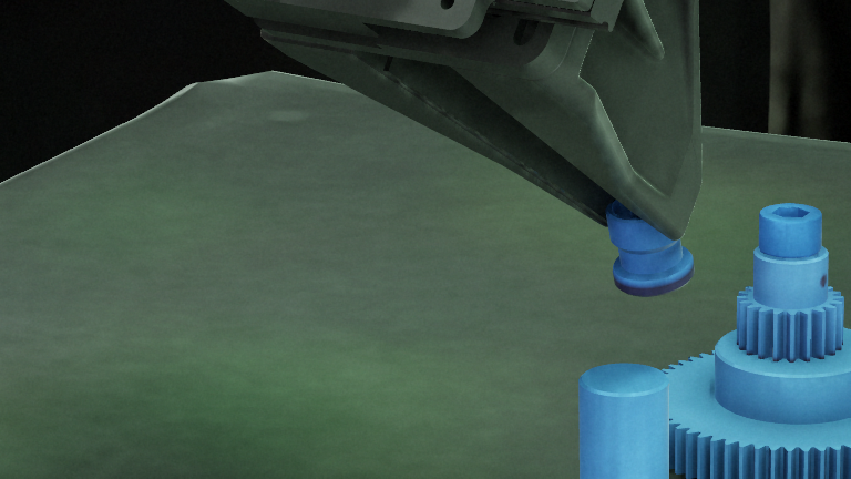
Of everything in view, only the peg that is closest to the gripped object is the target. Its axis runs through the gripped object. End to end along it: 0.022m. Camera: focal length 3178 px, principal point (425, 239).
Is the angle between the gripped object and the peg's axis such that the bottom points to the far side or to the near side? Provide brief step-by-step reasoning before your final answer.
If it were straight, the gripped object would be seen about 71° from end-on
It's seen about 61° from end-on
Its top leans 71 - 61 = 10° to the near side, so its bottom points to the far side
=> far side
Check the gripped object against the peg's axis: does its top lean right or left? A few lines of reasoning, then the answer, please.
Bottom at (654, 277)
10 mm back along its center line: (646, 228)
If it were straight, that would be at (654, 223)
The difference has a component of 8.3 px left
At about 5.72 px/mm, that's 8.3 / 5.72 = 1.5 mm
Its top leans asin(1.5 / 10) = 9° that way, so its bottom points right
=> left
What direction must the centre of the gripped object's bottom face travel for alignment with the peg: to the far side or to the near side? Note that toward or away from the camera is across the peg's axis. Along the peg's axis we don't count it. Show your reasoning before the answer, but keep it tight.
Bottom at (654, 277), peg at (624, 377)
Gap along the axis ≈ 16.4 mm
Pushed straight on, it lands at (654, 364)
Its miss has a component of 13.5 px to the far side
Scale that way ≈ 1.99 px/mm
Offset = 13.5 / 1.99 = 6.8 mm
=> near side
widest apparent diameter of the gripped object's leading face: 81 px
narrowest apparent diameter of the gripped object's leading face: 39 px
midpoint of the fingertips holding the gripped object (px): (653, 200)
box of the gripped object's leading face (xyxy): [614, 257, 694, 298]
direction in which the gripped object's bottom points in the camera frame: [0.18, 0.87, 0.46]
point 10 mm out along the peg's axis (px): (623, 324)
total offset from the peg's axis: 8.7 mm
